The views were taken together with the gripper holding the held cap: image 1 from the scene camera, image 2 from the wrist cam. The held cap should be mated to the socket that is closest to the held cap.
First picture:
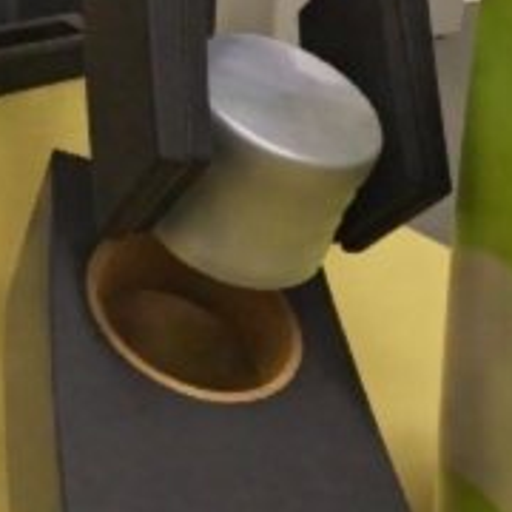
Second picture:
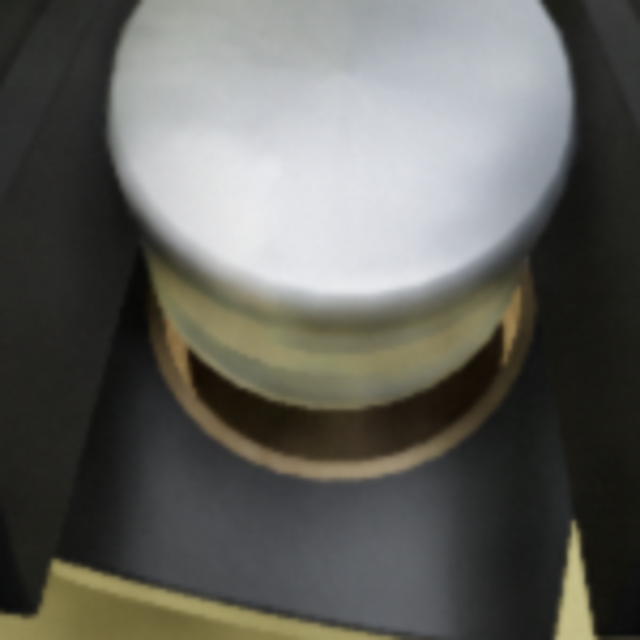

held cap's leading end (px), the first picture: (231, 221)
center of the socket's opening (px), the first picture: (197, 306)
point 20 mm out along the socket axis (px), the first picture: (246, 206)
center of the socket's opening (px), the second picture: (340, 290)
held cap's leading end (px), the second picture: (335, 233)
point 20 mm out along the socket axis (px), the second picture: (332, 189)
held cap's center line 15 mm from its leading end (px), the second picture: (340, 136)
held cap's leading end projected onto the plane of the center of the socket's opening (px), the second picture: (341, 306)
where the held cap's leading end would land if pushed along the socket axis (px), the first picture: (193, 298)
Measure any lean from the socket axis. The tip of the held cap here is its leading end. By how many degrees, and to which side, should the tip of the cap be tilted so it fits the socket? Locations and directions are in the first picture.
3° to the left
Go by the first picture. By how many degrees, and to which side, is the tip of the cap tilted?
3° to the right
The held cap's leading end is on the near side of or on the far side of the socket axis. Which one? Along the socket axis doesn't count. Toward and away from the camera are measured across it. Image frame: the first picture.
far side
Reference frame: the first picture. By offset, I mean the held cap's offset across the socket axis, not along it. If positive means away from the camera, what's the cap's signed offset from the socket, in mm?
+1 mm
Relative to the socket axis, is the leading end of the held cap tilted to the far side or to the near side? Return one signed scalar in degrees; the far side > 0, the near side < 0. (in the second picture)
1
